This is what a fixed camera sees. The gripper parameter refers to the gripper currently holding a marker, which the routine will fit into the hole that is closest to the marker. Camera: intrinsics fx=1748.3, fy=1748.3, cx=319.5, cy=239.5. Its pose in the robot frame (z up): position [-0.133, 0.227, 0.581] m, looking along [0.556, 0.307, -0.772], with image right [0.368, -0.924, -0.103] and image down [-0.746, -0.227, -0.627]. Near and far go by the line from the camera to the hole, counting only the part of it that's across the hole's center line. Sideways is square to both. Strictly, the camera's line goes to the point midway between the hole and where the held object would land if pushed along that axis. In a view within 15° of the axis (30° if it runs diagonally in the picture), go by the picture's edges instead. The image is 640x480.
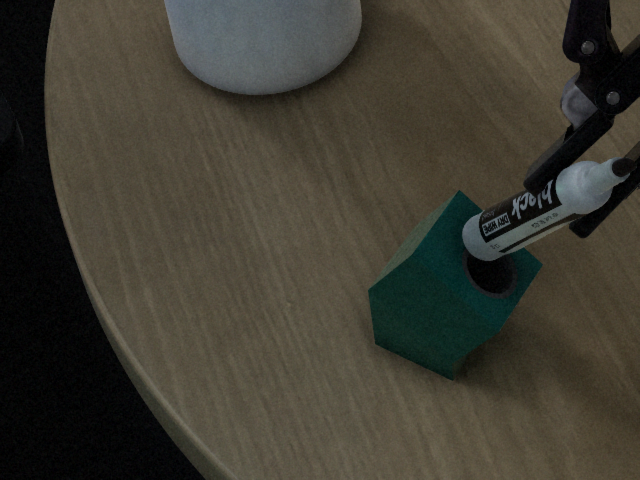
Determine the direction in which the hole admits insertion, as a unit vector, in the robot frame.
[0.00, 0.56, -0.83]

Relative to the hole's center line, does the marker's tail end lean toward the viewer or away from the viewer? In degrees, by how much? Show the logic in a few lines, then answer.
Leading end at [483, 238]
50 mm back along its center line: [539, 209]
If it were straight, that would be at [555, 183]
The difference has a component of 25.3 px toward the viewer
At about 2.08 px/mm, that's 25.3 / 2.08 = 12.2 mm
Its tail end leans asin(12.2 / 50) = 14° that way, so its leading end points away from the viewer
=> 14° toward

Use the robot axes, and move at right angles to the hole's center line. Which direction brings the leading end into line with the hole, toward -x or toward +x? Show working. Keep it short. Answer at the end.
Move toward the bottom of the picture ≈ 11.0 mm, along [-0.41, -0.75, -0.51]
Move away from the viewer ≈ -3.1 mm, along [0.91, -0.34, -0.23]
x: 11.0 × -0.41 + -3.1 × 0.91 = -7.3 mm
=> -x

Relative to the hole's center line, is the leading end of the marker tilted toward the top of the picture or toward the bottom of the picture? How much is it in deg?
5° up

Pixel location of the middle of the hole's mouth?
[489, 269]

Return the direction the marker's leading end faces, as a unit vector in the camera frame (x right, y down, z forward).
[-0.31, 0.20, 0.93]

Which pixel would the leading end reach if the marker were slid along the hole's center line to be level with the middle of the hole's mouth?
[477, 243]

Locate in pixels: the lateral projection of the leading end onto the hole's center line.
[496, 265]
